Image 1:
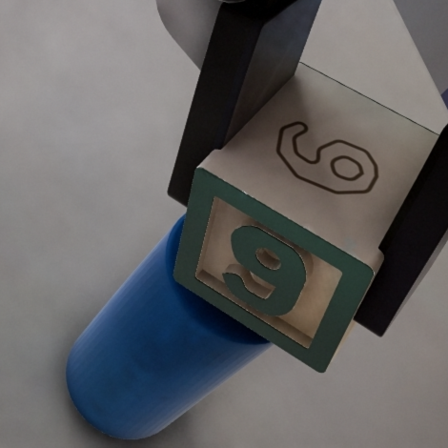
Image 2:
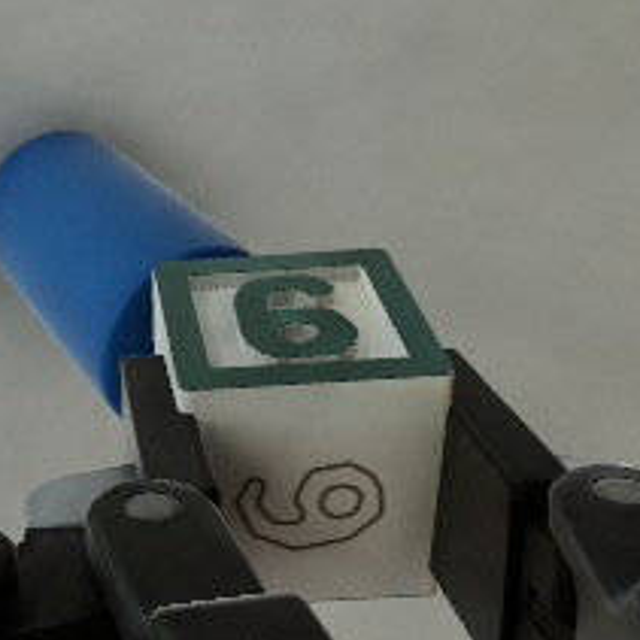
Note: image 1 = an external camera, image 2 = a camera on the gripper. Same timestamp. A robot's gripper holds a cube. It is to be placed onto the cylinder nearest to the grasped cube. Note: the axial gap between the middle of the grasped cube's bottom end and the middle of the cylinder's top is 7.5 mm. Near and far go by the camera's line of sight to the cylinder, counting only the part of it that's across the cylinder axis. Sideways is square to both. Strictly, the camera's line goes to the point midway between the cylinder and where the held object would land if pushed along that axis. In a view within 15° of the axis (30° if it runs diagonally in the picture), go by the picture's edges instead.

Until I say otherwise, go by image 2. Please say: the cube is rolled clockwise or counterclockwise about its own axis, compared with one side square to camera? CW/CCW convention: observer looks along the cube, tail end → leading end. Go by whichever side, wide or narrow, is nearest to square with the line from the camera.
Clockwise
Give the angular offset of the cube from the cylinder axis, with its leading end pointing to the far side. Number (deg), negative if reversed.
+8
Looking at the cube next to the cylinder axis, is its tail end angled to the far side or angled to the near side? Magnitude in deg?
Near side, 8 degrees
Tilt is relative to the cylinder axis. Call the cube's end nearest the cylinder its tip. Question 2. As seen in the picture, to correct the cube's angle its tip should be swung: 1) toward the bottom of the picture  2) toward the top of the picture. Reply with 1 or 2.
1
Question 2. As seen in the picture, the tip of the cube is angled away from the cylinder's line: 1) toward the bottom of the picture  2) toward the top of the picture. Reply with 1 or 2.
2
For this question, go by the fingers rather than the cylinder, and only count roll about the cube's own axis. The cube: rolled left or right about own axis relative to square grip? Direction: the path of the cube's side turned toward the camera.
Left
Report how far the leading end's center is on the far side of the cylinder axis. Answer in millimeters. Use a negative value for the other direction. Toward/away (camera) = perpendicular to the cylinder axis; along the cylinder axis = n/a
+3
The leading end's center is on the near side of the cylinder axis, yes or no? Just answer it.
No
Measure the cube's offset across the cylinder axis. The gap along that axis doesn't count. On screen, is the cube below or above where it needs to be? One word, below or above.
above
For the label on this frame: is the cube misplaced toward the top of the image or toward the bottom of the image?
Top
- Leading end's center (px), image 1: x=289, y=267
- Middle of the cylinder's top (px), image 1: x=241, y=267
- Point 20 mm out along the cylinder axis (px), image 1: x=295, y=216
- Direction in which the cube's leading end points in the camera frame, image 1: [-0.10, 0.64, 0.76]
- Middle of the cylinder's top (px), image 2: x=201, y=349
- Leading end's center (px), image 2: x=265, y=355
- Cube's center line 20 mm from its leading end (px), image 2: x=296, y=444
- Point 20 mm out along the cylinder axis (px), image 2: x=270, y=418
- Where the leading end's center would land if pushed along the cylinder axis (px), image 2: x=239, y=332
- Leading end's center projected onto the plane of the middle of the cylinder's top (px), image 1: x=269, y=284
